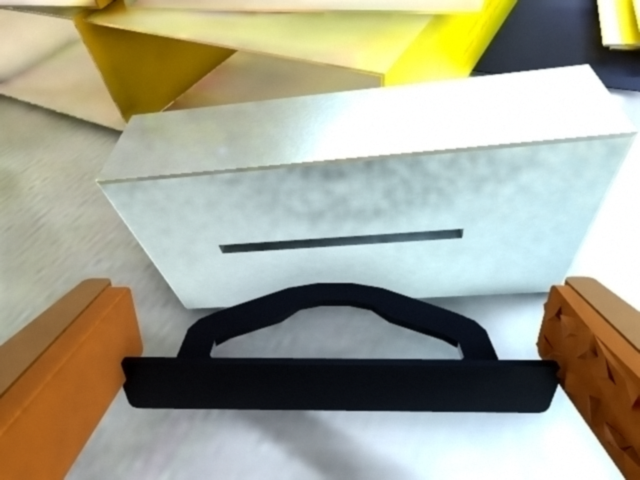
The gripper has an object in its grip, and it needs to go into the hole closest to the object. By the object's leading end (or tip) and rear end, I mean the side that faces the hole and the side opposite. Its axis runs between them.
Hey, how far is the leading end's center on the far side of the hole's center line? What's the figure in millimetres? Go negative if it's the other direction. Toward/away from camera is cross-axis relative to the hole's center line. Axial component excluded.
0
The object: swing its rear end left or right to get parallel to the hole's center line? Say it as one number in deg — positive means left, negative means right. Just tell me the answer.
1
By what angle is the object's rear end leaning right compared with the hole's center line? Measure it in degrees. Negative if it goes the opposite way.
1
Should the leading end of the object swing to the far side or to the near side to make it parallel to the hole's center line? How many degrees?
19° to the near side
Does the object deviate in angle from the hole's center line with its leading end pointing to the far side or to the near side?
far side
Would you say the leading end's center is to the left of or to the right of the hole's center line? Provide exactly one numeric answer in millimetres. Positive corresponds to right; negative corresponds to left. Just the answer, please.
0
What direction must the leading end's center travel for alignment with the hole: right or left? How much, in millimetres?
0 mm
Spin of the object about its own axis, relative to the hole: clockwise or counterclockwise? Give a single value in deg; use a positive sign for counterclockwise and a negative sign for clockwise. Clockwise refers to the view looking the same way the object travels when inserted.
-7
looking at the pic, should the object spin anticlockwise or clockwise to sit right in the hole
anticlockwise
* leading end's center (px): (335, 285)
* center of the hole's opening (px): (337, 241)
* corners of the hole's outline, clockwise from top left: (218, 245), (463, 228), (462, 238), (222, 253)
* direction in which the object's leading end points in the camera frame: [0.03, -0.51, 0.86]
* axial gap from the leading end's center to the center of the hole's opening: 11 mm
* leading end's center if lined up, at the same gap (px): (336, 285)
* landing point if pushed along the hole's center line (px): (335, 241)
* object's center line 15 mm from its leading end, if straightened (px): (334, 358)
